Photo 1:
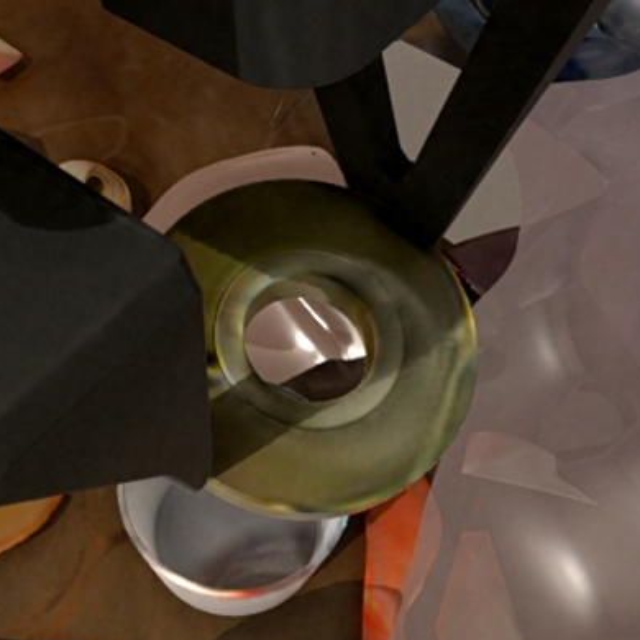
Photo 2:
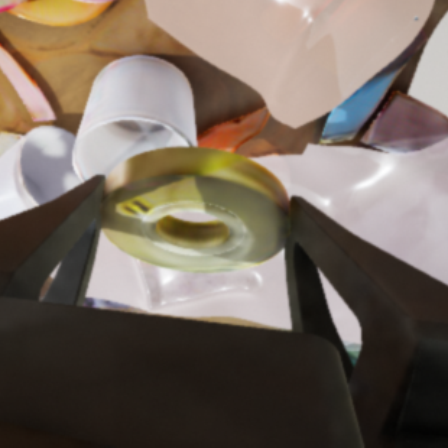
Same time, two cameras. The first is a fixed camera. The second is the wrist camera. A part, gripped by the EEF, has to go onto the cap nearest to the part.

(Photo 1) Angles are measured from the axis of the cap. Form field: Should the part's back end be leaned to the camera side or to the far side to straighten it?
The back end should be leaned 7° to the far side.
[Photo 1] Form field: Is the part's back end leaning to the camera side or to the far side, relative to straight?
The back end leans 7° to the camera side.
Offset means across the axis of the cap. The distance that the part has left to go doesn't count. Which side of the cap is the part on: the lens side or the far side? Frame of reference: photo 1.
the far side
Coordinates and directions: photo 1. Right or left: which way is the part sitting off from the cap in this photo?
right
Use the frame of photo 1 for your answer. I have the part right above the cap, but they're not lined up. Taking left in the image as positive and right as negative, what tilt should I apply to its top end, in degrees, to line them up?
4°
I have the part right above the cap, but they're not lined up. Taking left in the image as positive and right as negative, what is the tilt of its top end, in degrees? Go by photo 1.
-4°
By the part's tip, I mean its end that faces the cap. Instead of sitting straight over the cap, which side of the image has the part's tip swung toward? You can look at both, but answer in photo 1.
Left
